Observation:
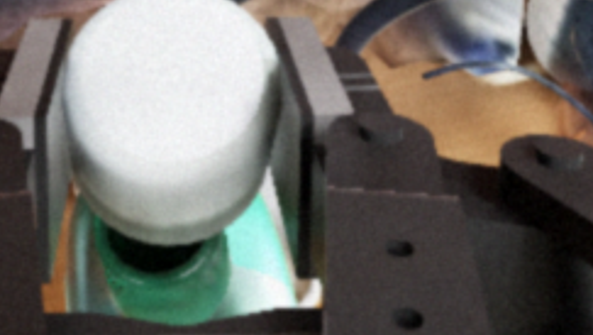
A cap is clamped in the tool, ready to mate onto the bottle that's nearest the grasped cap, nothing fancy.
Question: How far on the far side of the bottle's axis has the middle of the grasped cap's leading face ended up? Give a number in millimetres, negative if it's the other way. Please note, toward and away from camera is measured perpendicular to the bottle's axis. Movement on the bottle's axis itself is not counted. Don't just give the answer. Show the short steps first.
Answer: Leading end at (170, 142), bottle at (157, 219)
Gap along the axis ≈ 22.9 mm
Pushed straight on, it lands at (183, 207)
Its miss has a component of 5.0 px away from the camera
Scale that way ≈ 5.65 px/mm
Offset = 5.0 / 5.65 = 0.9 mm
Final answer: +0.9
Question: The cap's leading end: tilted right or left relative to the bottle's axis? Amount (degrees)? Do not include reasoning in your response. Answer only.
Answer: 5° left
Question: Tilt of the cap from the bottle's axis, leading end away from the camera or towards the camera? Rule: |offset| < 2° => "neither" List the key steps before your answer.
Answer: Leading end at (170, 142)
20 mm back along its center line: (172, 84)
If it were straight, that would be at (156, 73)
The difference has a component of 14.3 px towards the camera
At about 6.23 px/mm, that's 14.3 / 6.23 = 2.3 mm
Its upper end leans asin(2.3 / 20) = 7° that way, so its leading end points away from the camera
Final answer: Away
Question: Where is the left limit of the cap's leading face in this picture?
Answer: (71, 164)
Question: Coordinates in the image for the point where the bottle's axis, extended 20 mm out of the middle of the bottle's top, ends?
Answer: (143, 164)
